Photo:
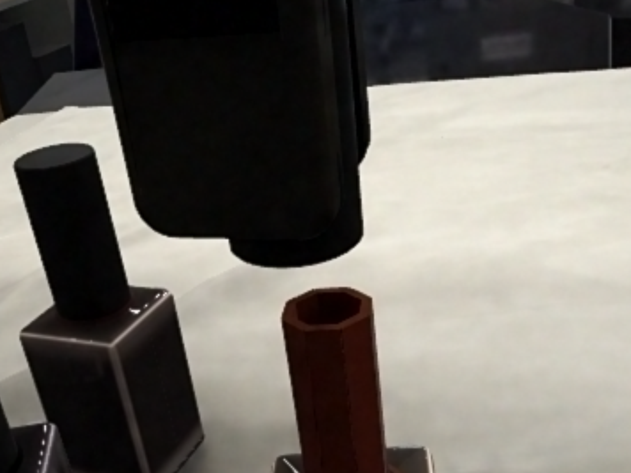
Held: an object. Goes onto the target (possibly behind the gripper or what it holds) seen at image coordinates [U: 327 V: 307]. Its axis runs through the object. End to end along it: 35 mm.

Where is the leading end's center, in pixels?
(296, 239)
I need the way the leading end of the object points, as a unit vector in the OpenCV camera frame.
[0.10, 0.85, 0.52]
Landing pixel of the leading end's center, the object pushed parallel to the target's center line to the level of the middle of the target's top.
(307, 320)
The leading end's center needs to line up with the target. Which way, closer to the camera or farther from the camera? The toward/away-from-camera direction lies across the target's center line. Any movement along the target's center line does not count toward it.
Farther
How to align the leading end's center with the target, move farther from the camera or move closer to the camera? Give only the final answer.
Farther
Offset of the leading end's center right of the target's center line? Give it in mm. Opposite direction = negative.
-3
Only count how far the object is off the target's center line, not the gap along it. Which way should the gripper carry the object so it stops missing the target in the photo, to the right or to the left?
It should carry it to the right.
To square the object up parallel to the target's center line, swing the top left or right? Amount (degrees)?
1 degree left
